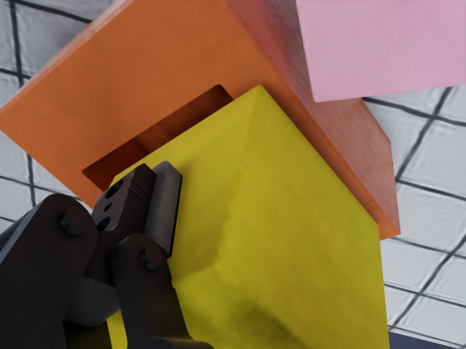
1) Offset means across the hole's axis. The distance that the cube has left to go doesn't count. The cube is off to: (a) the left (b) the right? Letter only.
b

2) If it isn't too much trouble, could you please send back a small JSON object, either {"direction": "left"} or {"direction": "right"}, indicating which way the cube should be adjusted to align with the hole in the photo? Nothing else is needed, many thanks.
{"direction": "left"}

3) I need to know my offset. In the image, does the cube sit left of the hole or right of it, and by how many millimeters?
Right of it, 13.2 mm

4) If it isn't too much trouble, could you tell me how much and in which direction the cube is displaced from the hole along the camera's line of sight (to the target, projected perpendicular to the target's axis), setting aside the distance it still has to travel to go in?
5.5 mm toward the camera

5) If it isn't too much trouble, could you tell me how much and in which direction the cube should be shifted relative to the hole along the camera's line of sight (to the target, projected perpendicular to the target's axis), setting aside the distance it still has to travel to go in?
5.5 mm away from the camera
